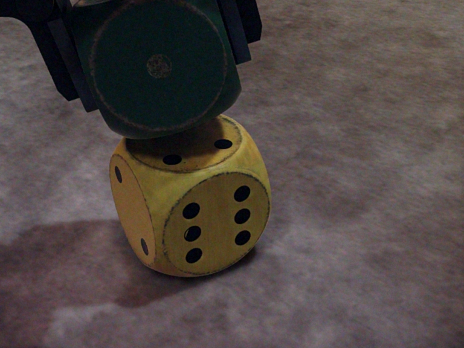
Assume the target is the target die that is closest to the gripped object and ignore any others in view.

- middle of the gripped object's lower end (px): x=179, y=113
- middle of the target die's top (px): x=185, y=138
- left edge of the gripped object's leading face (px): x=118, y=132
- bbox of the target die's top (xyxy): [122, 108, 248, 174]
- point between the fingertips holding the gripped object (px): x=164, y=67
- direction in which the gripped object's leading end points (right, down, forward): [0.29, 0.88, 0.37]
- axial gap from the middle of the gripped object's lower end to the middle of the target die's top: 9.7 mm
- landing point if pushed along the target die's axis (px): x=180, y=135
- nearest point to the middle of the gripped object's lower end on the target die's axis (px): x=184, y=116
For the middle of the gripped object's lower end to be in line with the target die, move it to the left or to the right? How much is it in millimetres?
right, 1.7 mm
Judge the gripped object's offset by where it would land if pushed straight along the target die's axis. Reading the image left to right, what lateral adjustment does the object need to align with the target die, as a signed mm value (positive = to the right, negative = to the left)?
+1.7 mm
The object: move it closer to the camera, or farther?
Closer
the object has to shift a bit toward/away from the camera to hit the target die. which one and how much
toward, 2.8 mm
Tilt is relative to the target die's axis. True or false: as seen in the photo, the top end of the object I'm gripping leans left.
True
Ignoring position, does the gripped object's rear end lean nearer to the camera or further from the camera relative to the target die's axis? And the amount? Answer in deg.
further, 13°
